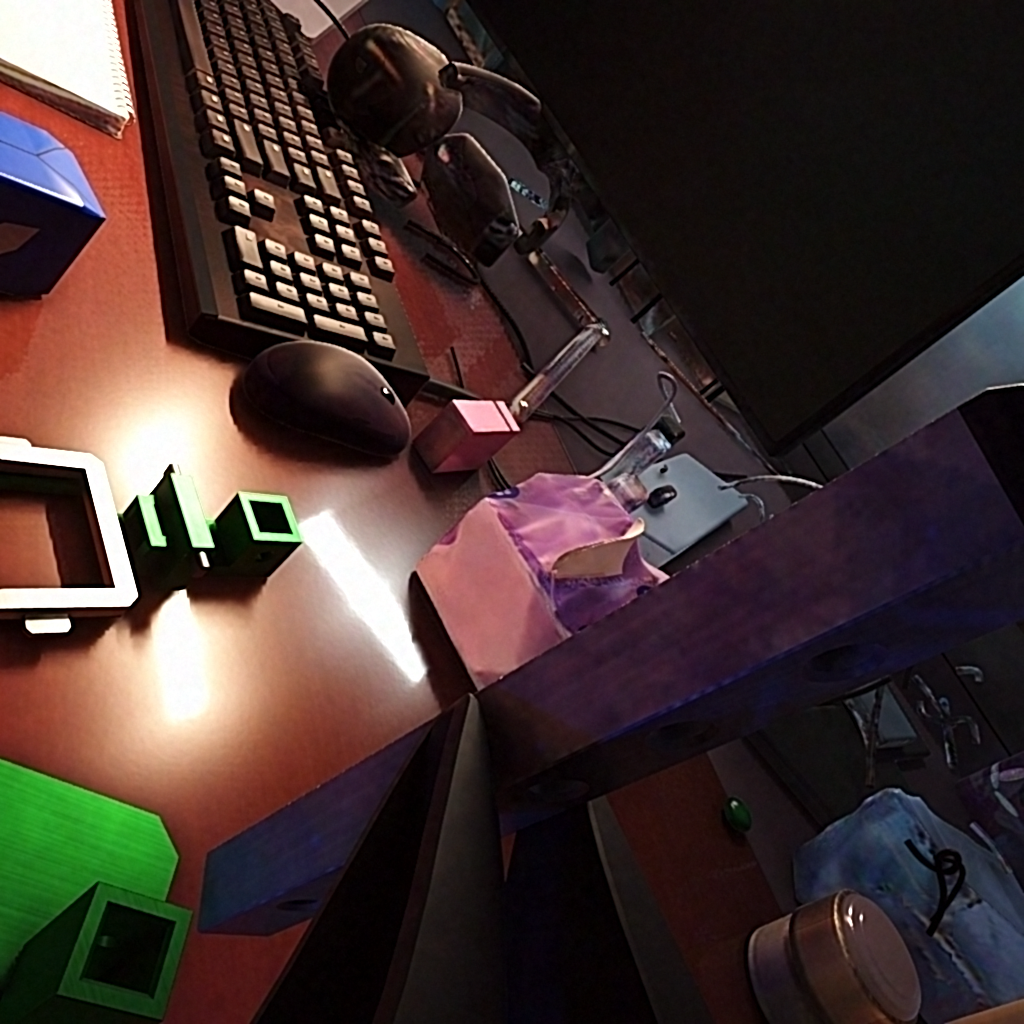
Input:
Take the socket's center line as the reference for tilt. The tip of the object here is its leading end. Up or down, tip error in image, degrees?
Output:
Up 7°
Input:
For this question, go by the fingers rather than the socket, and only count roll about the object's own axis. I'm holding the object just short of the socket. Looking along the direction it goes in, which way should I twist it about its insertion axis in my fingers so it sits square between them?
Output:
Clockwise
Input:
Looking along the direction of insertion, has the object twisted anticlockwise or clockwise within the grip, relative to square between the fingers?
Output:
anticlockwise
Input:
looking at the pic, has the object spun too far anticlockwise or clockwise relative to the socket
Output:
anticlockwise
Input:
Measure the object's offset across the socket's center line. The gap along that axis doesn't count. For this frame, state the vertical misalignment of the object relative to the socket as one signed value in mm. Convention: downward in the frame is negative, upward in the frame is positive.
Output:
-5.5 mm
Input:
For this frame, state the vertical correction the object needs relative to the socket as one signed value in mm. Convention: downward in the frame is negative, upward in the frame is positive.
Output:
+5.5 mm
